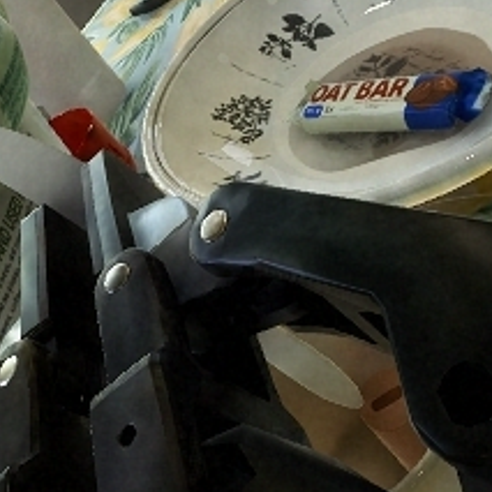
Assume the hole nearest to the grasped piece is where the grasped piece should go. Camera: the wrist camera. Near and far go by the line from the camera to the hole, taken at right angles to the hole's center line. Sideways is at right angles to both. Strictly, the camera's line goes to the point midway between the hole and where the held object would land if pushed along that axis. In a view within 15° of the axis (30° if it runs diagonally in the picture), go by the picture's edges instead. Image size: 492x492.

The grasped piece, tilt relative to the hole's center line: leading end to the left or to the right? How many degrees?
Right, 8 deg
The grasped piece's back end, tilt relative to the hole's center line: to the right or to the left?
Left
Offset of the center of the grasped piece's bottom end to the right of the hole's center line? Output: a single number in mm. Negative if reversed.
-8.9
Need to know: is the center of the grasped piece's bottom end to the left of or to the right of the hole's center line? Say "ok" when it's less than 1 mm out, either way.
Left
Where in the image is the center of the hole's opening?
(388,398)
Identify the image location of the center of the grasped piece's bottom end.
(361,405)
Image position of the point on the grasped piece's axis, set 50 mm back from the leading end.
(278,345)
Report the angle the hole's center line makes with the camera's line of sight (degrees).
32 deg
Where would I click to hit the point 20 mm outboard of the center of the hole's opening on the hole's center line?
(367,372)
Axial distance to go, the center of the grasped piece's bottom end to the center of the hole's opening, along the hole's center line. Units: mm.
4.4 mm
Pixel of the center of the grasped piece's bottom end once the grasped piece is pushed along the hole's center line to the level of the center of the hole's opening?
(365,410)
